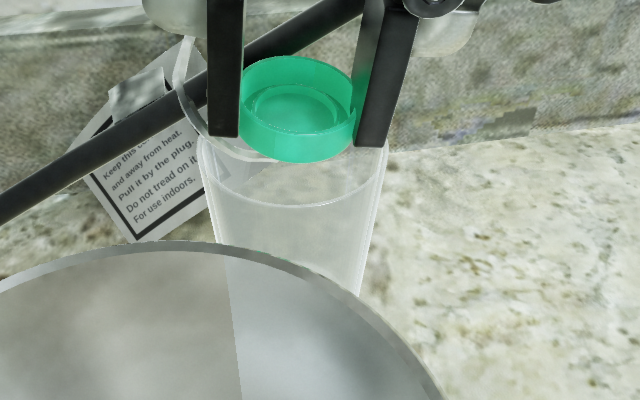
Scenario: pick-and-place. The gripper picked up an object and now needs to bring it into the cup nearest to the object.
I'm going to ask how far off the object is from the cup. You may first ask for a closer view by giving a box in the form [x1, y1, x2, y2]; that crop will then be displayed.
[100, 10, 490, 400]
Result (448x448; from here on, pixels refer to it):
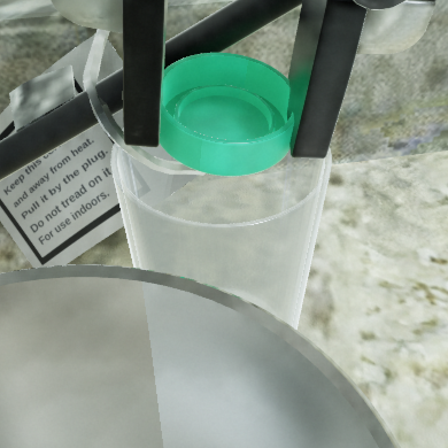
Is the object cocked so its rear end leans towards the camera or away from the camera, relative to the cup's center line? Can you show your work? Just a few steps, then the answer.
Leading end at [223, 129]
10 mm back along its center line: [228, 92]
If it were straight, that would be at [223, 89]
The difference has a component of 1.9 px towards the camera
At about 2.72 px/mm, that's 1.9 / 2.72 = 0.7 mm
Its rear end leans asin(0.7 / 10) = 4° that way, so its leading end points away from the camera
Answer: Towards
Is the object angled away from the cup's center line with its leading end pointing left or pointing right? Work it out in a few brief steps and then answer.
Leading end at [223, 129]
10 mm back along its center line: [228, 92]
If it were straight, that would be at [223, 89]
The difference has a component of 4.9 px right
At about 4.89 px/mm, that's 4.9 / 4.89 = 1.0 mm
Its rear end leans asin(1.0 / 10) = 6° that way, so its leading end points left
Answer: Left
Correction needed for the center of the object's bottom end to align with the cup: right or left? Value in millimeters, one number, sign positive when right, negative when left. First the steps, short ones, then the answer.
Leading end at [223, 129], cup at [222, 151]
Gap along the axis ≈ 14.3 mm
Pushed straight in, it lands at [223, 180]
Its miss has a component of 1.6 px right
Scale that way ≈ 4.26 px/mm
Offset = 1.6 / 4.26 = 0.4 mm
Answer: -0.4
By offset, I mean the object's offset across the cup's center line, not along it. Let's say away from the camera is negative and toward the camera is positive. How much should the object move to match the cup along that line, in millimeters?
-10.8 mm
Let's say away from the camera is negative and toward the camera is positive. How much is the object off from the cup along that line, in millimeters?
+10.8 mm
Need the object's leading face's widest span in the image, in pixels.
140 px
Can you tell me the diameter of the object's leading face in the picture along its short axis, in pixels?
91 px
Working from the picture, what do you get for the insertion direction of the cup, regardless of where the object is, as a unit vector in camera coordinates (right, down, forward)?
[-0.03, 0.72, 0.69]
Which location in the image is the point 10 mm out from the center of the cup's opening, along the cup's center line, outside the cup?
[221, 116]
